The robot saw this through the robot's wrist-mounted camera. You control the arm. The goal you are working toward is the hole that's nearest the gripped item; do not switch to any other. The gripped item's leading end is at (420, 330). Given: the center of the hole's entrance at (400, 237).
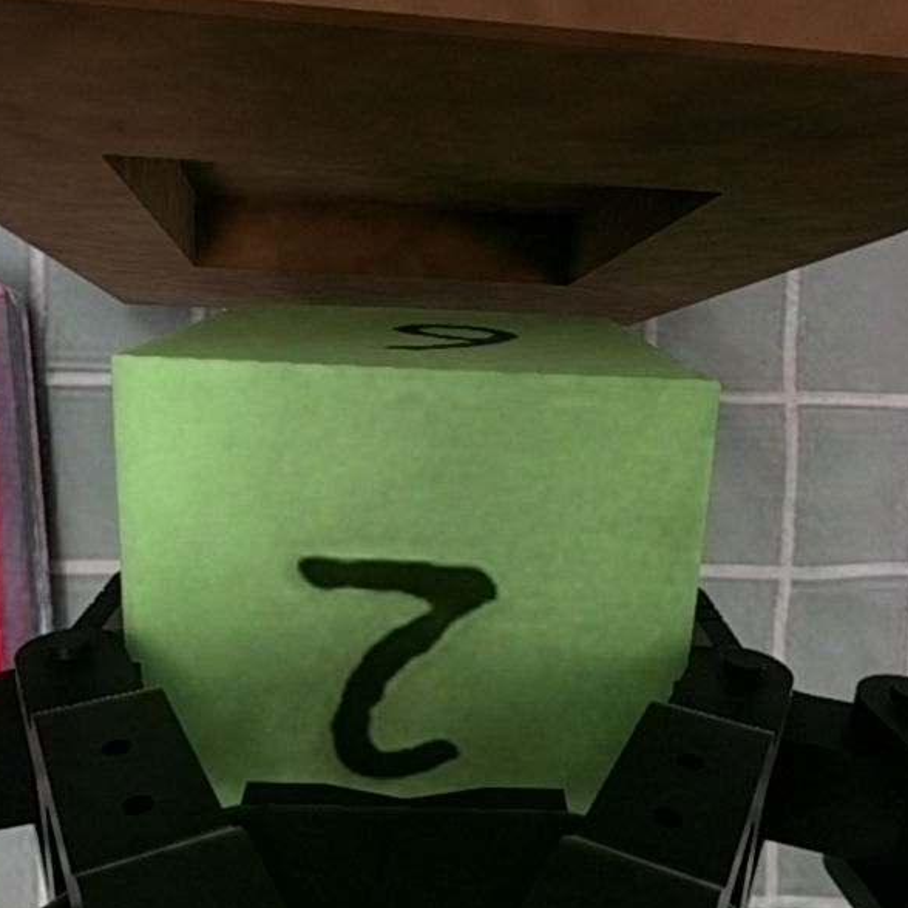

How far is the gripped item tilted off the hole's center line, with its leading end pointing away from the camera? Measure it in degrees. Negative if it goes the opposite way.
-13
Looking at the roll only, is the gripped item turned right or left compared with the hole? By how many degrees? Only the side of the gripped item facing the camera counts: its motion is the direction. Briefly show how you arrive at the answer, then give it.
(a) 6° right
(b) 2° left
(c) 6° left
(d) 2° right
Across its leading end, its midline runs from (185, 320) to (652, 340)
Matched to the hole, that would run from (180, 323) to (645, 337)
So it's rolled about 6° left
Final answer: c
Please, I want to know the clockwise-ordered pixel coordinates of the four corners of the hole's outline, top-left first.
(99, 152), (724, 192), (567, 285), (192, 266)
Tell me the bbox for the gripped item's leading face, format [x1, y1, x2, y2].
[107, 300, 724, 379]
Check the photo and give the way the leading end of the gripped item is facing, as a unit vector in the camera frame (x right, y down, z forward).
[0.04, -0.96, -0.27]
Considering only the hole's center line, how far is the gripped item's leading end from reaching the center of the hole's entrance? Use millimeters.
14.4 mm
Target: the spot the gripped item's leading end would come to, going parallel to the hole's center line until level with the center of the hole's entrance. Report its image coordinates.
(423, 234)
